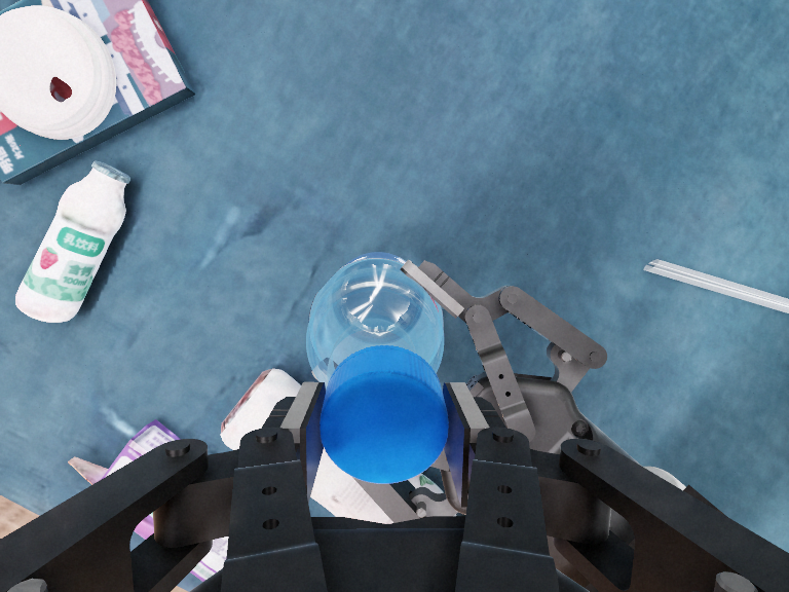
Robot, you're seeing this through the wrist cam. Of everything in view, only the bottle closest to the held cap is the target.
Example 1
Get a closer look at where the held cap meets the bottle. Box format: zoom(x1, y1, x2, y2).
zoom(260, 280, 480, 500)
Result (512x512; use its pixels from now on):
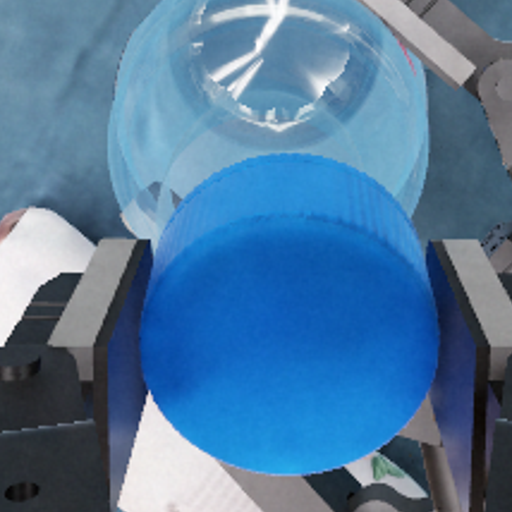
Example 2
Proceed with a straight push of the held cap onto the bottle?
Not yet. Tilt the held cap's rear end 8° toward the viewer, pivoting on its leading end. Shift the held cap 3.9 mm to the left and 6.4 mm toward the viewer. Then push it straight on.
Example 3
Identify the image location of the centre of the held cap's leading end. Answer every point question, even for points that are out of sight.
x=289, y=276
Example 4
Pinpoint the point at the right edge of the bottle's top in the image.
x=373, y=221
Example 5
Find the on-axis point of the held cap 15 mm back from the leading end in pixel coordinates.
x=289, y=332
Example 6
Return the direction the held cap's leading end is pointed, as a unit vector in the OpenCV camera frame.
[-0.02, -0.29, 0.96]
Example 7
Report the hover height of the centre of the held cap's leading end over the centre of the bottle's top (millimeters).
6.7
